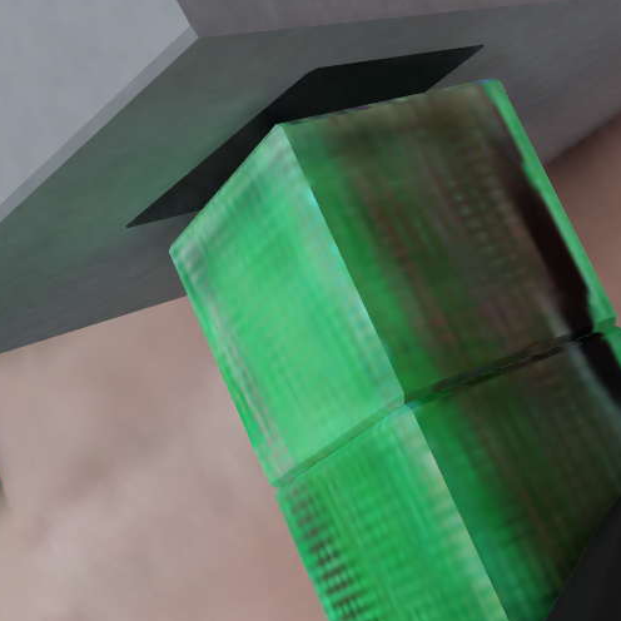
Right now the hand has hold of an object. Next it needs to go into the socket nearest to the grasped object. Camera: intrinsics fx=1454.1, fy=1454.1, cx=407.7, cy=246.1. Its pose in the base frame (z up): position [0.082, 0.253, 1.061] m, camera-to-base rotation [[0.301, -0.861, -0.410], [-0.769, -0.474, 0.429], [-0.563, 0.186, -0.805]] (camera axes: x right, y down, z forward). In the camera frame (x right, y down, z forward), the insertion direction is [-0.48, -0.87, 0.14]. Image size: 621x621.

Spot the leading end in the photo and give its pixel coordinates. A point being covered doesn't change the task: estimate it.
[329, 162]
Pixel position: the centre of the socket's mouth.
[308, 134]
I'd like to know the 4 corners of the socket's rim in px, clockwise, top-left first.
[121, 229], [312, 68], [487, 43], [305, 184]
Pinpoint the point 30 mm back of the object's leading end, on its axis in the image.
[504, 539]
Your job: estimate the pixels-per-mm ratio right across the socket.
13.4
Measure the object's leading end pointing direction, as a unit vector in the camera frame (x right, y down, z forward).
[-0.42, -0.89, 0.20]
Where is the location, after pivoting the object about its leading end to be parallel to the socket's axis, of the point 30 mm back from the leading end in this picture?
[529, 524]
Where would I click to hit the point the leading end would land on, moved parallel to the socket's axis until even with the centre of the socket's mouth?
[311, 129]
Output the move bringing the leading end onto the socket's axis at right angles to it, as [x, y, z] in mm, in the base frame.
[-0.7, 0.4, -0.5]
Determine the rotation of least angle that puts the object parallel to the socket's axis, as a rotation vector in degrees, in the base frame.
[5, -3, 1]
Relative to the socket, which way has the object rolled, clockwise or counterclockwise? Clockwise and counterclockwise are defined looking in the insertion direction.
counterclockwise
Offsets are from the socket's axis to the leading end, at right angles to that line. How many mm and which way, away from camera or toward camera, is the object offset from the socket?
1 mm toward the camera.
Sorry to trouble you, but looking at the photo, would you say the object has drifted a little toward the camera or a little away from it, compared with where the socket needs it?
toward
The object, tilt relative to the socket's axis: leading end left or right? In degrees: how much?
right, 4°
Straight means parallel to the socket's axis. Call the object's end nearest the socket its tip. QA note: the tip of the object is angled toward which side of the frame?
Right
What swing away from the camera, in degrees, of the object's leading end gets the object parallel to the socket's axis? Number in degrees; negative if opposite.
-4
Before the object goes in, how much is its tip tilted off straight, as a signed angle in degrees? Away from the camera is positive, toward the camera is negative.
+4°
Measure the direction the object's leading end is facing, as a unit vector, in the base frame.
[0.55, 0.83, -0.09]
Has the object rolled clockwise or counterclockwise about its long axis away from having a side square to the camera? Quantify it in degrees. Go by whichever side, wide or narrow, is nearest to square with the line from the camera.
clockwise, 36°
